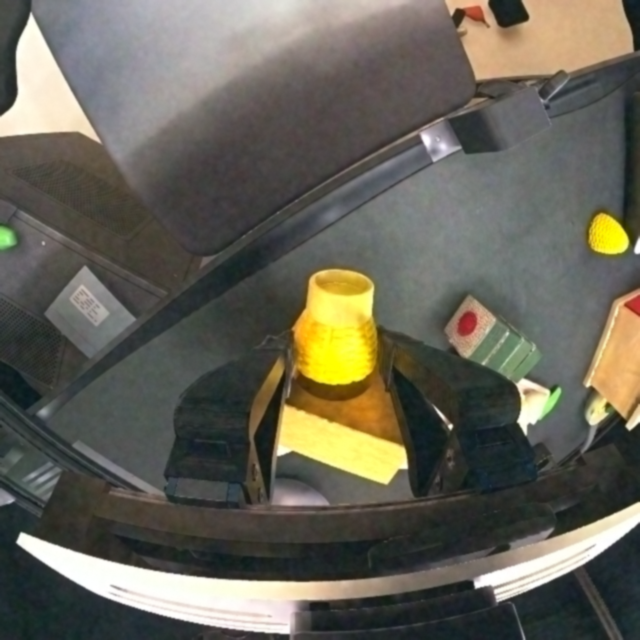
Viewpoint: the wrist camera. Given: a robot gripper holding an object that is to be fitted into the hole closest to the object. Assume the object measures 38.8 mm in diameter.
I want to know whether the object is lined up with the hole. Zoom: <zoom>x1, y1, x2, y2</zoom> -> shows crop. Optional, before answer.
<zoom>220, 240, 430, 450</zoom>
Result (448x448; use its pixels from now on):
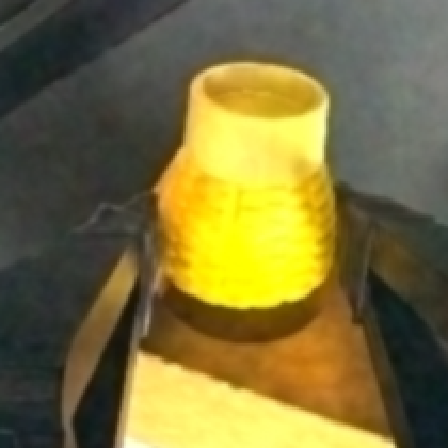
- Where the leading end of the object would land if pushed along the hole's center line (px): (240, 268)
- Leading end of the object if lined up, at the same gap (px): (244, 253)
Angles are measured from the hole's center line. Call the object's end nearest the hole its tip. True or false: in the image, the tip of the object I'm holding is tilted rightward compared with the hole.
True
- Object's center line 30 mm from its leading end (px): (255, 130)
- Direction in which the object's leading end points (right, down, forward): [-0.06, 0.85, 0.52]
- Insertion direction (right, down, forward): [-0.07, 0.73, 0.67]
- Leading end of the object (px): (242, 253)
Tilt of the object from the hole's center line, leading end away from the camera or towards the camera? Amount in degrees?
Towards, 11 degrees
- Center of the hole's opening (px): (242, 268)
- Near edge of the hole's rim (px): (231, 343)
